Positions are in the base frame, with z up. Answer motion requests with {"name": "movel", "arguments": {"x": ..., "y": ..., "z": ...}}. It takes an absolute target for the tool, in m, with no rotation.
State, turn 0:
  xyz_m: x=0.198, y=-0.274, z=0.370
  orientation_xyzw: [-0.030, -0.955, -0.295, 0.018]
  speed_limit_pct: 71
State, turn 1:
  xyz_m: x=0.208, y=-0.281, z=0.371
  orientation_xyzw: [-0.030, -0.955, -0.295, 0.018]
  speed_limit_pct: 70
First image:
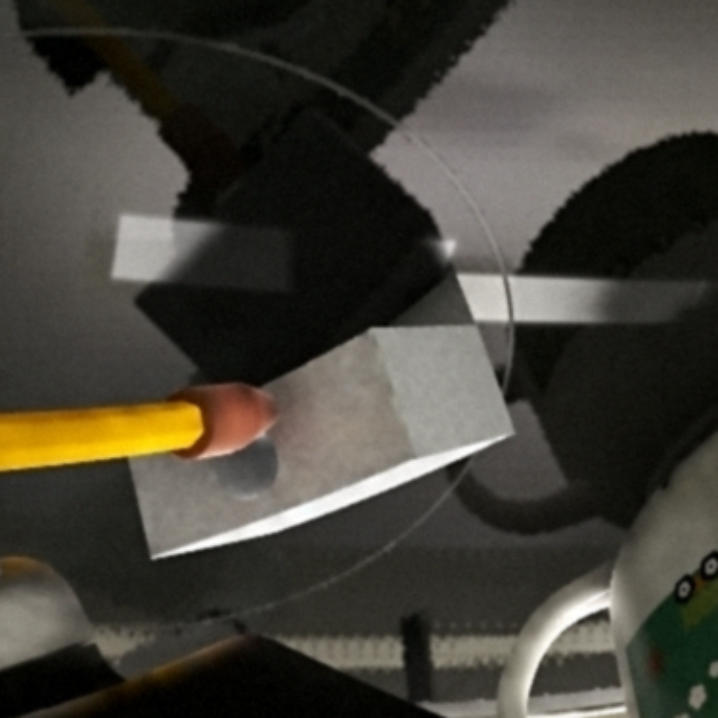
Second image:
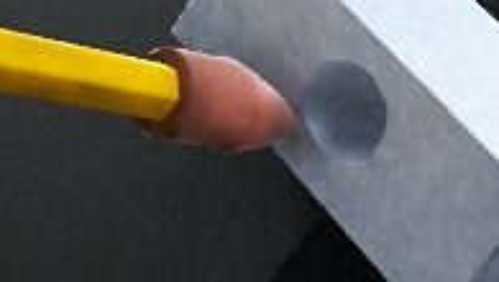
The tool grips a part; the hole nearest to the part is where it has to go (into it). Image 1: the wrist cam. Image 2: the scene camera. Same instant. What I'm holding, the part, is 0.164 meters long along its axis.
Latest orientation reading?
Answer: [-0.030, -0.955, -0.295, 0.018]
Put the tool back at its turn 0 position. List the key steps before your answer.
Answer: Now at x=0.208, y=-0.281, z=0.371
Move by x=-0.010, y=0.007, z=-0.001
x: 0.208 - 0.010 = 0.198
y: -0.281 + 0.007 = -0.274
z: 0.371 - 0.001 = 0.370
Answer: {"name": "movel", "arguments": {"x": 0.198, "y": -0.274, "z": 0.370}}
